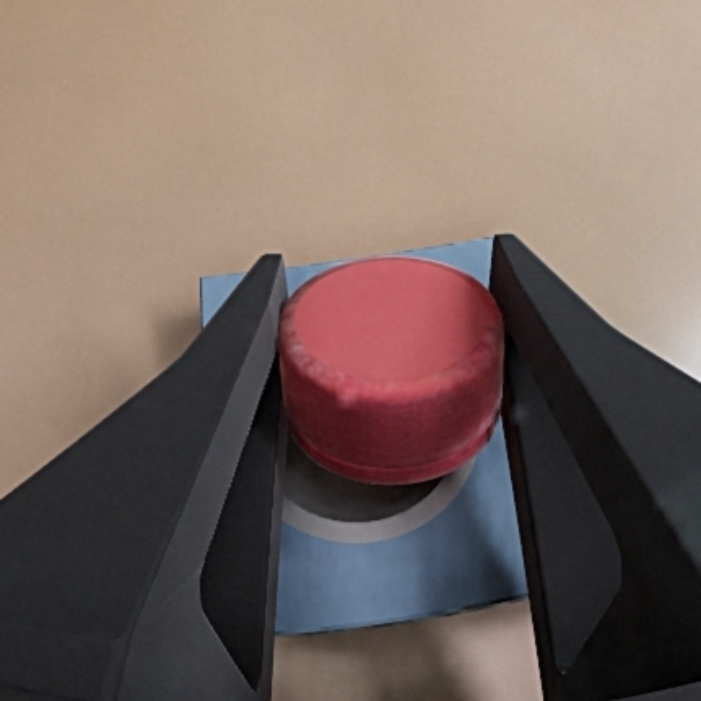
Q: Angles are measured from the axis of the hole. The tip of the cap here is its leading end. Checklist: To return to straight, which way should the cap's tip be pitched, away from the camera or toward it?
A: The tip should be pitched 26° away from the camera.
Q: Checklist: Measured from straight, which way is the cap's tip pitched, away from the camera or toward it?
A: The tip is pitched 26° toward the camera.
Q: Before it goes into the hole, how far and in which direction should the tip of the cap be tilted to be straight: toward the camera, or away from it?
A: 26° away from the camera
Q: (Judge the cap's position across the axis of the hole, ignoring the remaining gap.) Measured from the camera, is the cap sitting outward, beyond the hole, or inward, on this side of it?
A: Inward
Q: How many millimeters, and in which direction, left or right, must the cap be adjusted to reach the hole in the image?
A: 6.2 mm, left
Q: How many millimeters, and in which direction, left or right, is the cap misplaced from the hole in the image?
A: 6.2 mm, right
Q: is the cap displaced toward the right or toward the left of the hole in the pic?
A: toward the right
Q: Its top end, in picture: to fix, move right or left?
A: left
